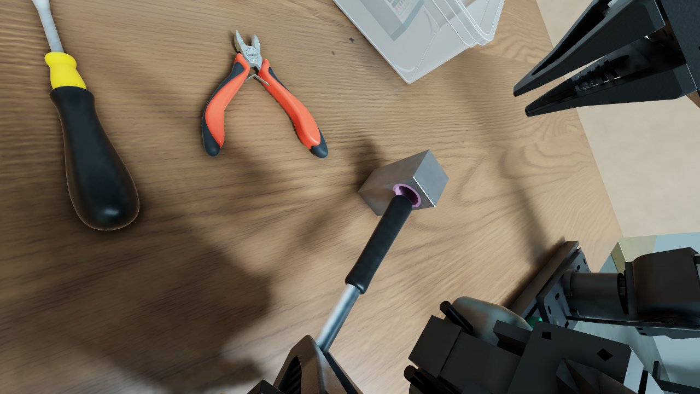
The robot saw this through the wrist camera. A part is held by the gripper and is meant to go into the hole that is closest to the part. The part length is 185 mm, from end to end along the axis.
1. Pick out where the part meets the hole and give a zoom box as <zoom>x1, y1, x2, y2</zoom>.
<zoom>350, 180, 450, 280</zoom>
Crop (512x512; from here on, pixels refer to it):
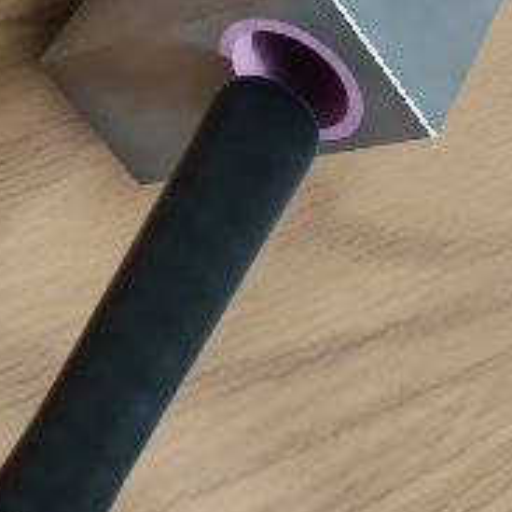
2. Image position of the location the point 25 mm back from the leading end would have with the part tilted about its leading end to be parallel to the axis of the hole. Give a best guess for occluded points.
[210, 220]
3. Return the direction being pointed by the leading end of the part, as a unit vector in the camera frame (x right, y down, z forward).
[0.50, -0.67, 0.55]
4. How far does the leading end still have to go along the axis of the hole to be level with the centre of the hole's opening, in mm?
3.1 mm
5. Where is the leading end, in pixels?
[276, 107]
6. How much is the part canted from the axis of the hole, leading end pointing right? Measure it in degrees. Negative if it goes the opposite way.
0
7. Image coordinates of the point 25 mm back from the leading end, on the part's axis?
[211, 219]
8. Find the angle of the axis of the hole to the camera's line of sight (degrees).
51
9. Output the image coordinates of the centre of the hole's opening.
[289, 81]
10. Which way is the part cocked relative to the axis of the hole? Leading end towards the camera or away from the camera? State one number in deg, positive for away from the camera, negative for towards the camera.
1
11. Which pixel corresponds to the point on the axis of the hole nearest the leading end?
[281, 94]
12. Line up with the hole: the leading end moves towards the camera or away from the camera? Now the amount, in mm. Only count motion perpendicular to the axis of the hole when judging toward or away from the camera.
3.7 mm towards
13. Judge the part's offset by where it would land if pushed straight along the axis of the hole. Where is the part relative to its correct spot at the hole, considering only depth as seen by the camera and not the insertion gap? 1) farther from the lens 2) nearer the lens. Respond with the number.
1
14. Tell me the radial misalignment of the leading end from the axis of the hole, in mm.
3.7
